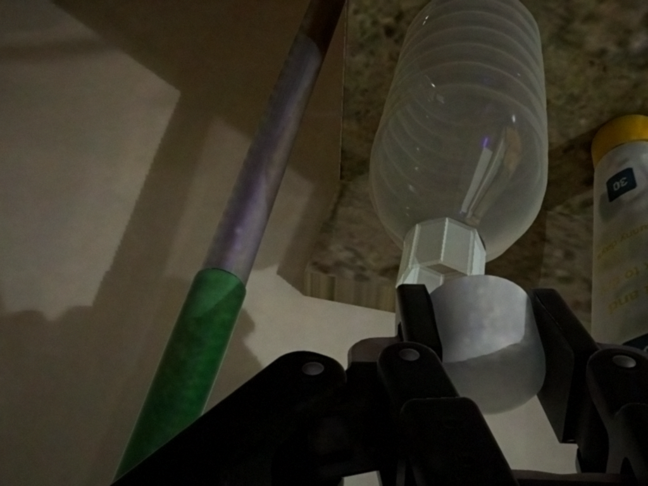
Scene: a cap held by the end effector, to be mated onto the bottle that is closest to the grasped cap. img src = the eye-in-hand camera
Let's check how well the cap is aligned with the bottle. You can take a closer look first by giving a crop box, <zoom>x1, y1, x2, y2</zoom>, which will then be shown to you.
<zoom>350, 180, 640, 470</zoom>
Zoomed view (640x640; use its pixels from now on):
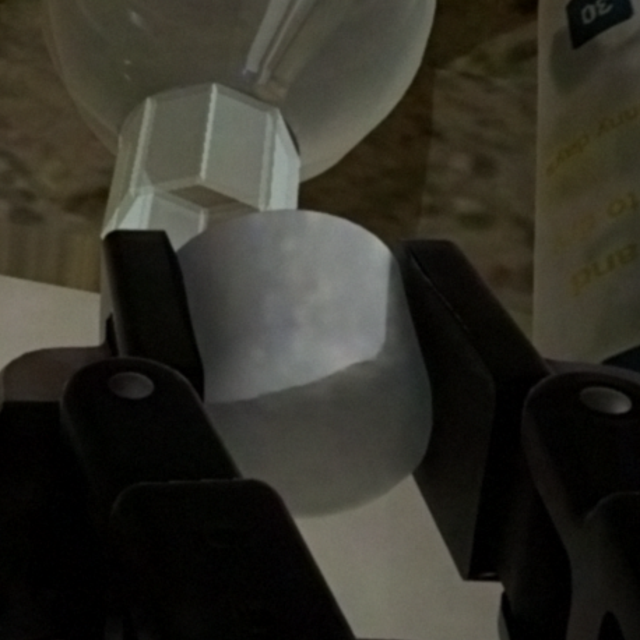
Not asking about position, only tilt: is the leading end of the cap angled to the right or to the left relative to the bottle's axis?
left
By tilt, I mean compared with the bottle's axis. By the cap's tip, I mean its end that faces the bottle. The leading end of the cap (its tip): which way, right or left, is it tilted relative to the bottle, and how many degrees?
Left, 11°
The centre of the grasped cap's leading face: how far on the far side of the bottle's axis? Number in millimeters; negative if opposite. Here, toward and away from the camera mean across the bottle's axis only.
-2
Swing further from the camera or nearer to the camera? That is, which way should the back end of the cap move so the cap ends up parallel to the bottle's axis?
further
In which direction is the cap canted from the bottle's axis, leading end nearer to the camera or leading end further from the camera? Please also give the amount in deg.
further, 2°
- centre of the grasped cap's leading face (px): (276, 300)
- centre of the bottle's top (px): (195, 246)
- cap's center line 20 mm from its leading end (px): (302, 434)
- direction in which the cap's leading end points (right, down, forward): [0.05, -0.62, 0.78]
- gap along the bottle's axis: 9 mm
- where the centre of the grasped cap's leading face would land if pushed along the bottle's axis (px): (280, 243)
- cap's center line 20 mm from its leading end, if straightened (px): (265, 436)
